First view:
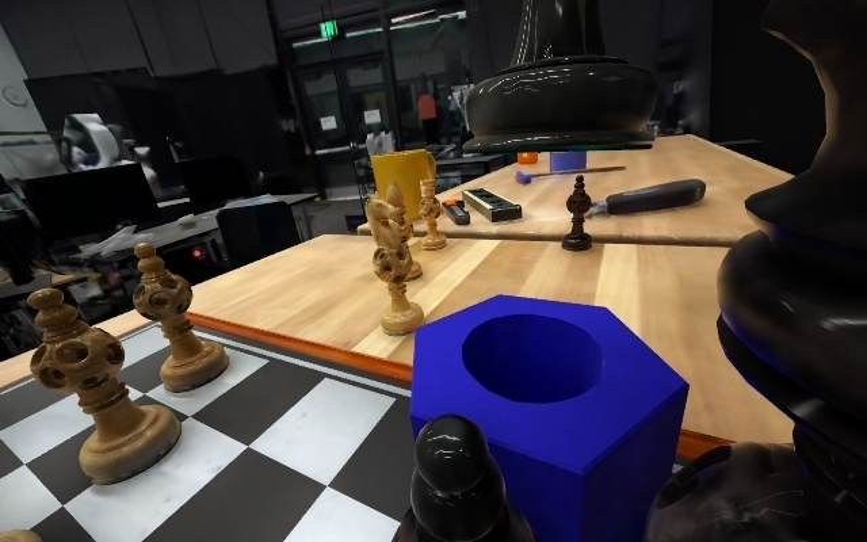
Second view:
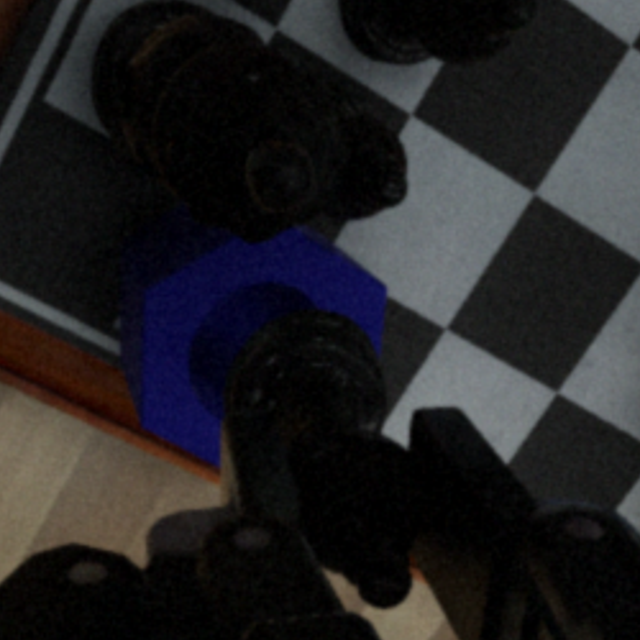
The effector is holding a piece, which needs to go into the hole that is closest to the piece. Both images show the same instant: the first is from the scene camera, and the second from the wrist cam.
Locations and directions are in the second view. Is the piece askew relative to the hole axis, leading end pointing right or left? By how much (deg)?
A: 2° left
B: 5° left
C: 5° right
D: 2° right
C
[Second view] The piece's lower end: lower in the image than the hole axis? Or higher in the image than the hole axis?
higher
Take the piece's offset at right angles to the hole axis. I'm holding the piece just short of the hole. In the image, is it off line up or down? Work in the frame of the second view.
up
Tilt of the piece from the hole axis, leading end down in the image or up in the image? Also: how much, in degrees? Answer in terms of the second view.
2° up
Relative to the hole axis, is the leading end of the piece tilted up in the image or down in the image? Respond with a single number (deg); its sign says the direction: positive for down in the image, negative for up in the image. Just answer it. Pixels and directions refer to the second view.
-2
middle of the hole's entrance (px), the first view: (525, 349)
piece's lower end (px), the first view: (546, 151)
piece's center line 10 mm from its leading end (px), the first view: (552, 81)
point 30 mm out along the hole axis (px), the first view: (523, 222)
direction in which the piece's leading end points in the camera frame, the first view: [0.02, 0.94, 0.33]
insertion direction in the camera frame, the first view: [0.12, 0.92, 0.37]
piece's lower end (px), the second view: (306, 390)
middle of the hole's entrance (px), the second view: (263, 358)
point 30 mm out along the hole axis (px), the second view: (295, 405)
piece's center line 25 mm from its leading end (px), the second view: (329, 447)
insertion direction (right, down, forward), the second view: [-0.14, -0.44, 0.88]
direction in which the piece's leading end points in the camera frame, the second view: [-0.05, -0.48, 0.88]
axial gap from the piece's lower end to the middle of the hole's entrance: 43.3 mm
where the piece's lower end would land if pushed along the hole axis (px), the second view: (256, 323)
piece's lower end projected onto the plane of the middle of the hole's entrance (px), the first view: (545, 370)
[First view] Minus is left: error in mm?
4.0 mm
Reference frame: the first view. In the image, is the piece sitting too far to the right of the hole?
Yes
